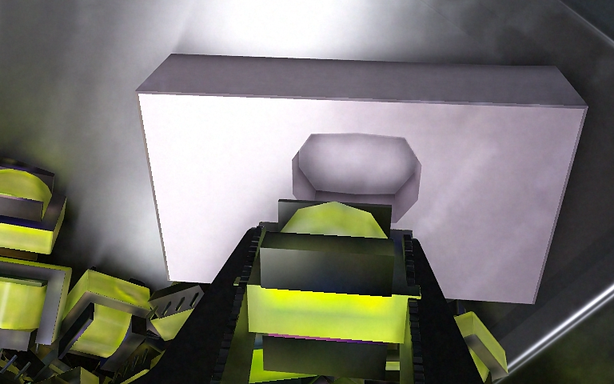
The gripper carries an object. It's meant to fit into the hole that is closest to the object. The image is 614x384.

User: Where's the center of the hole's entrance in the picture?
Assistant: [355, 180]
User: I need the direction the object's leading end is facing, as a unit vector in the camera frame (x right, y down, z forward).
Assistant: [0.11, -0.39, 0.91]
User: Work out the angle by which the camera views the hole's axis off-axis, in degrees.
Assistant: 30°
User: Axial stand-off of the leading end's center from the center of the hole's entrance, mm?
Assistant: 24.4 mm
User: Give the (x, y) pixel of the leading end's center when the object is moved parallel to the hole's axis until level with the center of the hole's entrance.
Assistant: [341, 172]
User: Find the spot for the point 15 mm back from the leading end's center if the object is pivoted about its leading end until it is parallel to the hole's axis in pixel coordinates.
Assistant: [327, 311]
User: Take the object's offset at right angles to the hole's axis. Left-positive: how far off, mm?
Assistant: 2.8 mm
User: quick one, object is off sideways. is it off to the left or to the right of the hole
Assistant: to the left
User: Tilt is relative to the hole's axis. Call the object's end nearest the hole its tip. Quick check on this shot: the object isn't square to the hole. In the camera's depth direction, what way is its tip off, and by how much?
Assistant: Away from the camera, 8°
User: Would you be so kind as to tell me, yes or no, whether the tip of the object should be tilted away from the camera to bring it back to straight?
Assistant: No
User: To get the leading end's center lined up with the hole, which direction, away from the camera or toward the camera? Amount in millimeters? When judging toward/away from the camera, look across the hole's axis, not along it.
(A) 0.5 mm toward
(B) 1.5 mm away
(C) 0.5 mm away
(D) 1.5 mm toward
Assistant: B
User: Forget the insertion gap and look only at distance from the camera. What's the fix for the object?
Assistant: Move it away from the camera.
